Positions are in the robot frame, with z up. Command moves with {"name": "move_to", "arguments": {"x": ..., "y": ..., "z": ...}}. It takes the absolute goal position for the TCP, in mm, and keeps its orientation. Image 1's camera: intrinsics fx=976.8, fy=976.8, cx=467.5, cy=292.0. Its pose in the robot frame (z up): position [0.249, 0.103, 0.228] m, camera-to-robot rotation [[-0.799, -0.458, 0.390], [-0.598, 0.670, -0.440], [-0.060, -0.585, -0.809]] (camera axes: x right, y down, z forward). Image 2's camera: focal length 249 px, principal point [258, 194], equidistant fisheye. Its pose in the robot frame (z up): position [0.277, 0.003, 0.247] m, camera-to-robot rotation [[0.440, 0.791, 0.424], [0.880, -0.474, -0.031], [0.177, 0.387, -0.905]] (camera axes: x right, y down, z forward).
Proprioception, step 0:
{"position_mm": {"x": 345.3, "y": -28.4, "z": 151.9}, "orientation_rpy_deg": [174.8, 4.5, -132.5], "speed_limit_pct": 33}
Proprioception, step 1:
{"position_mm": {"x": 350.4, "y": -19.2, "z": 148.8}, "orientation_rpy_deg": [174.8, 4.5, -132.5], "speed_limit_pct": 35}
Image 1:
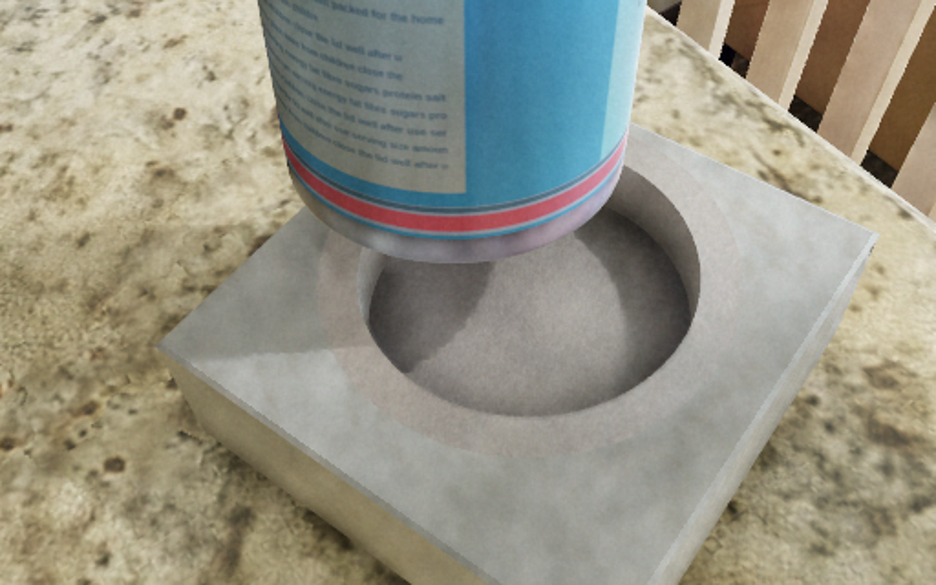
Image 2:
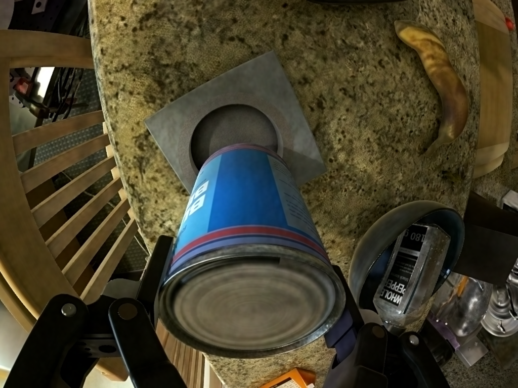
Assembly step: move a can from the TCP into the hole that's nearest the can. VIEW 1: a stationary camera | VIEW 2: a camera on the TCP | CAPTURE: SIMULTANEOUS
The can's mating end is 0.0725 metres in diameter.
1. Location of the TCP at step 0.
{"x": 345.3, "y": -28.4, "z": 151.9}
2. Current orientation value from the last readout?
[174.8, 4.5, -132.5]
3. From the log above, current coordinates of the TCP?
{"x": 350.4, "y": -19.2, "z": 148.8}
